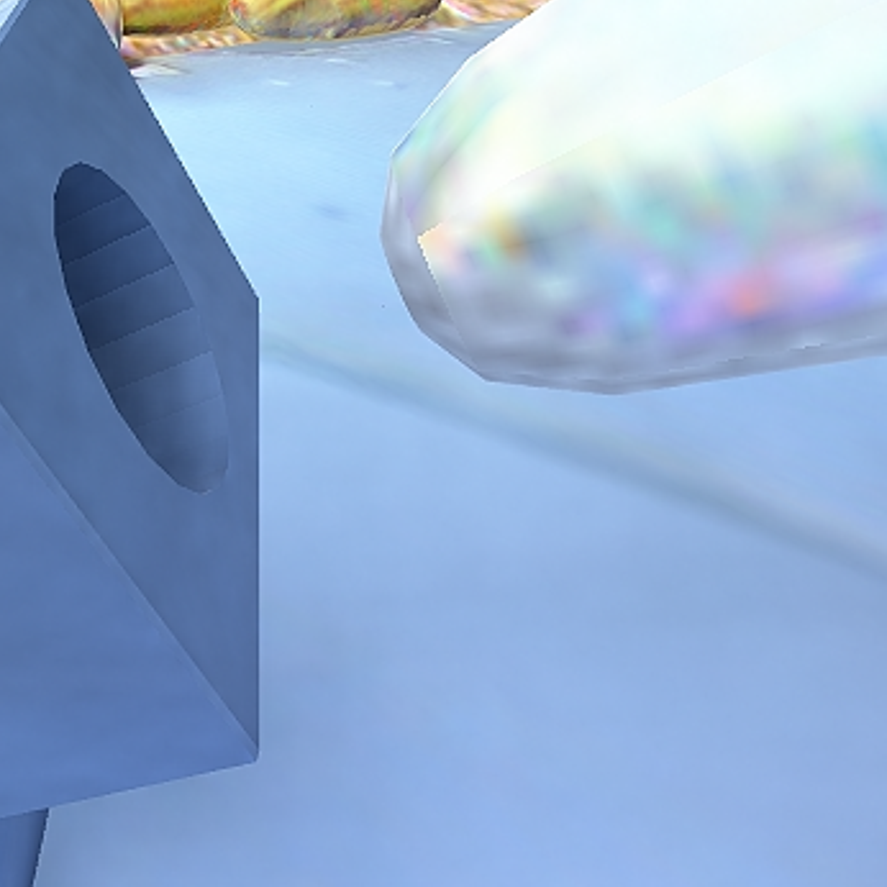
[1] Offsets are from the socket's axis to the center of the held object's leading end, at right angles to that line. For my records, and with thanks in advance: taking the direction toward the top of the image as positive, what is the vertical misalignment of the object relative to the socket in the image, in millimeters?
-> -6 mm
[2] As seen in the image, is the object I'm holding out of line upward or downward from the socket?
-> downward
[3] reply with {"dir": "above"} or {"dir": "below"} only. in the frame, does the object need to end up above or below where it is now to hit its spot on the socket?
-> {"dir": "above"}
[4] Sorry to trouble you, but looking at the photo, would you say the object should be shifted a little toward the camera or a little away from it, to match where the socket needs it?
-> toward
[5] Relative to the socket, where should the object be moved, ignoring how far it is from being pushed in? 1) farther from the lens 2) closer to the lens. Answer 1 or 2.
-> 2
